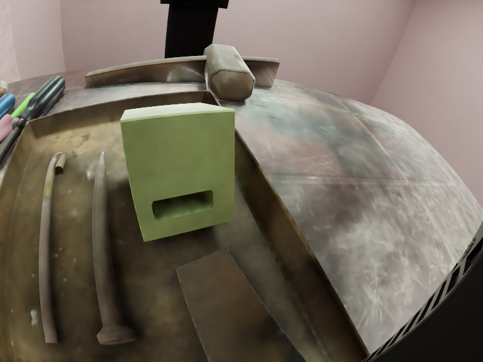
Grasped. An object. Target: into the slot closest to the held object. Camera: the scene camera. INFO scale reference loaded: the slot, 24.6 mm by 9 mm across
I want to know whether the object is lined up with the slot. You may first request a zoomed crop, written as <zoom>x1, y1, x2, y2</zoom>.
<zoom>100, 112, 350, 362</zoom>
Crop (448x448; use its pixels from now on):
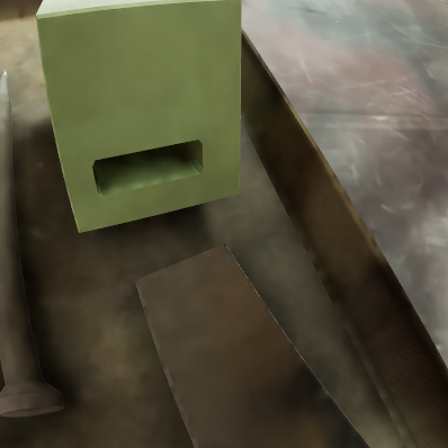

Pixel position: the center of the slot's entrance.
[150, 167]

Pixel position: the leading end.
[182, 267]

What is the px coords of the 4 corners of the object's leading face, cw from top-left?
[132, 274], [224, 240], [229, 260], [142, 293]

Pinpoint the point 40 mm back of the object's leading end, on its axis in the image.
[261, 423]

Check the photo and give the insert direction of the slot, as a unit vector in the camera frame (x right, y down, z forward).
[-0.46, -0.38, 0.80]

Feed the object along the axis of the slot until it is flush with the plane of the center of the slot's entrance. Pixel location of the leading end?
[167, 238]

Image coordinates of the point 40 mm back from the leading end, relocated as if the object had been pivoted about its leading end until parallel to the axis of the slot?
[270, 418]

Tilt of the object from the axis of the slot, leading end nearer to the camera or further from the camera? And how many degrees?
0°

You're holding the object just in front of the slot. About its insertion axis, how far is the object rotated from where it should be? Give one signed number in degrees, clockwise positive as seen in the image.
-9°

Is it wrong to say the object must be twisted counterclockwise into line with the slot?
Yes

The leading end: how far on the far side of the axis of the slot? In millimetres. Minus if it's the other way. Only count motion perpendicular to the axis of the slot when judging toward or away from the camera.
20.6

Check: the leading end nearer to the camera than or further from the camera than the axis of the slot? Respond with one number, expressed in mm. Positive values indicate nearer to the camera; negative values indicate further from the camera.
-20.6

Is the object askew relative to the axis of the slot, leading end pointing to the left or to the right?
right

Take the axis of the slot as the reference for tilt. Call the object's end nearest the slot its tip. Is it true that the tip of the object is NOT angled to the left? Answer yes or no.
yes
